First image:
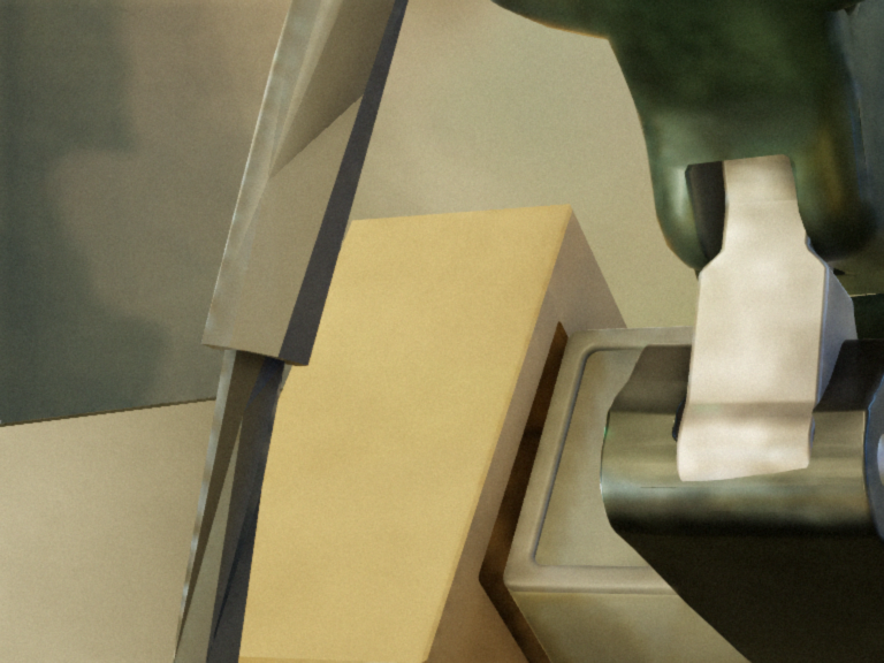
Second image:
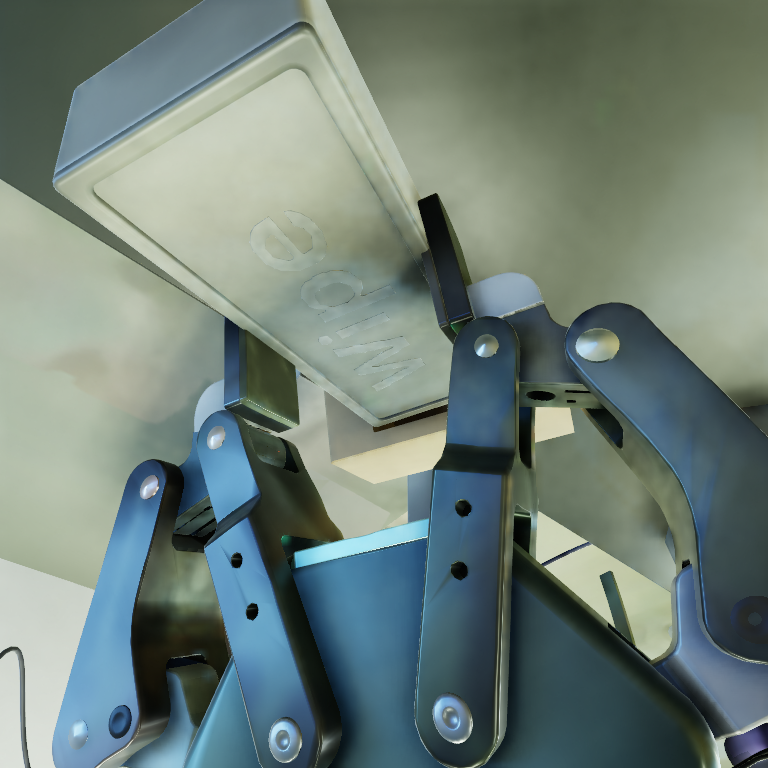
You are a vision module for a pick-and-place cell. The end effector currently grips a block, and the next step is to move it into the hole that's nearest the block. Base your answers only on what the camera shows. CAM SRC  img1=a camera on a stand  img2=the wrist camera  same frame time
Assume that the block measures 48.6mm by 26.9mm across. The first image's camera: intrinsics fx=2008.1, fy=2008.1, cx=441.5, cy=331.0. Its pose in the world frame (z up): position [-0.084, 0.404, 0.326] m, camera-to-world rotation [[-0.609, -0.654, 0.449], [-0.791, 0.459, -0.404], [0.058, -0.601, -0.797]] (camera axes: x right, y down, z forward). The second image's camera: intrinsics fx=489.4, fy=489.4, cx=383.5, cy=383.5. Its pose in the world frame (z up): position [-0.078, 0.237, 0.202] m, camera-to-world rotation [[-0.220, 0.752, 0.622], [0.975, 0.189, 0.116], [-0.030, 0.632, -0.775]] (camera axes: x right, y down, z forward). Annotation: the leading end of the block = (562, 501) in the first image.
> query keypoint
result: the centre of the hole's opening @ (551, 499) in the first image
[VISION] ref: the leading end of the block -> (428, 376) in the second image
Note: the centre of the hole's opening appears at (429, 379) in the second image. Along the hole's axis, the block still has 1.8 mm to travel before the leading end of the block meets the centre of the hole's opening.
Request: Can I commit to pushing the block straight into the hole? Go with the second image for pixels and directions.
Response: Yes. It's lined up and straight, so push it straight in.
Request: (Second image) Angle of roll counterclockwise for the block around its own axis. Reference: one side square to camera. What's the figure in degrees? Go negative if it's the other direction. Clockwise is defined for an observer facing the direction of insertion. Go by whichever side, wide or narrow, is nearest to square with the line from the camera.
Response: -22.9
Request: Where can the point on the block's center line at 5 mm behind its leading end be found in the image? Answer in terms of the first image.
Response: (592, 501)
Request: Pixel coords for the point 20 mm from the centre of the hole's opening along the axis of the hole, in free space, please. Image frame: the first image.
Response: (670, 498)
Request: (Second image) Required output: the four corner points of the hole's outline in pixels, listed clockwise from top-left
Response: (364, 366), (486, 325), (506, 394), (373, 432)
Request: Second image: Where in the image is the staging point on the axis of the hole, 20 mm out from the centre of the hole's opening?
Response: (411, 357)
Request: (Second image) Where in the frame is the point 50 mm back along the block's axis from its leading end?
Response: (371, 307)
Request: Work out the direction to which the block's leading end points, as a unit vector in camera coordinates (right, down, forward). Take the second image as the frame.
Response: [0.40, 0.38, 0.83]
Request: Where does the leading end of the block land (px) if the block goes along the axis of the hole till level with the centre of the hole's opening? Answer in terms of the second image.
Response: (429, 378)
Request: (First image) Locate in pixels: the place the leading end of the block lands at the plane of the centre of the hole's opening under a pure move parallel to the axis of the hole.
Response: (552, 501)
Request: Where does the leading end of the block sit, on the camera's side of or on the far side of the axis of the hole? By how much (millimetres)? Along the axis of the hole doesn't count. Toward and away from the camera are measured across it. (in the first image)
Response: 0 mm
